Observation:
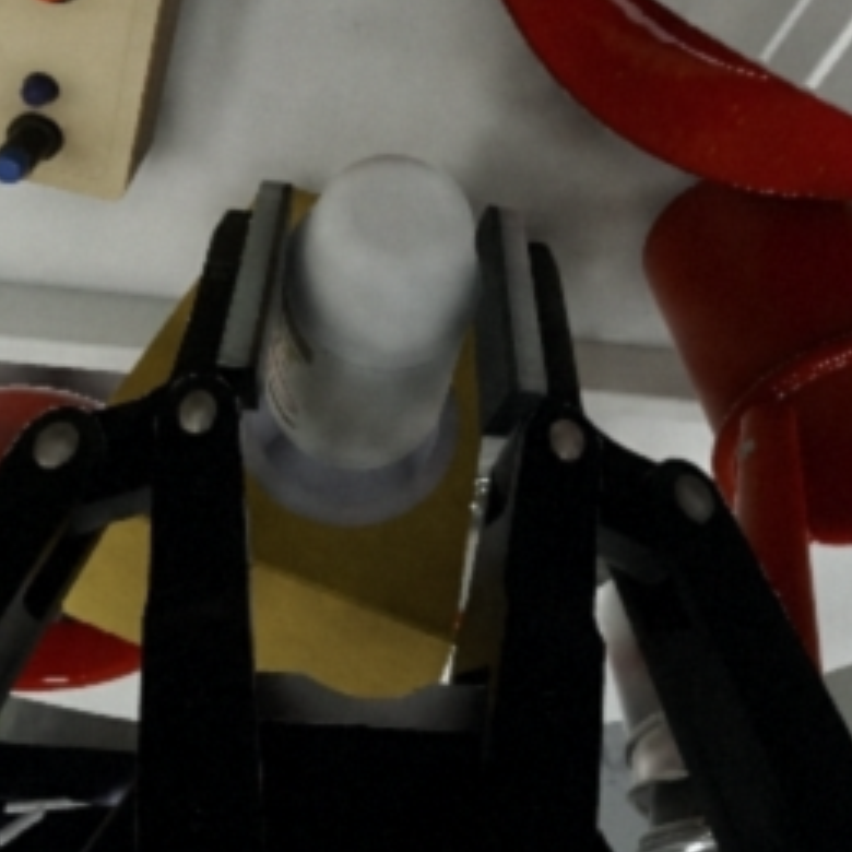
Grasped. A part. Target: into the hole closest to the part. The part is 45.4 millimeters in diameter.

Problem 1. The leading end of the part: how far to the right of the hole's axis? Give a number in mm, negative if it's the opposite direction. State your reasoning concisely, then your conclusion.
Leading end at [357, 365], hole at [347, 402]
Gap along the axis ≈ 9.1 mm
Pushed straight in, it lands at [352, 389]
Its miss has a component of 3.1 px right
Scale that way ≈ 3.98 px/mm
Offset = 3.1 / 3.98 = 0.8 mm
So: +0.8
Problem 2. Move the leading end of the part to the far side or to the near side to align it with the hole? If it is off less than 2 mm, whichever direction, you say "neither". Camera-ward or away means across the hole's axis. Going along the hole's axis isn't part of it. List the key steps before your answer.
Leading end at [357, 365], hole at [347, 402]
Gap along the axis ≈ 9.1 mm
Pushed straight in, it lands at [352, 389]
Its miss has a component of 13.2 px to the far side
Scale that way ≈ 3.63 px/mm
Offset = 13.2 / 3.63 = 3.6 mm
So: near side
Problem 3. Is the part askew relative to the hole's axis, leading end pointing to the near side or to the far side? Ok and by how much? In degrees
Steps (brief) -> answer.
If it were straight, the part would be seen about 39° from end-on
It's seen about 22° from end-on
Its tail end leans 39 - 22 = 17° to the near side, so its leading end points to the far side
So: 17 deg to the far side
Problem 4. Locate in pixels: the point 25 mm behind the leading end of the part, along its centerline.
[369, 319]
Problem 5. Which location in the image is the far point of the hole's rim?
[360, 327]
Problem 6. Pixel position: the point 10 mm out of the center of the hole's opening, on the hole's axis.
[352, 375]
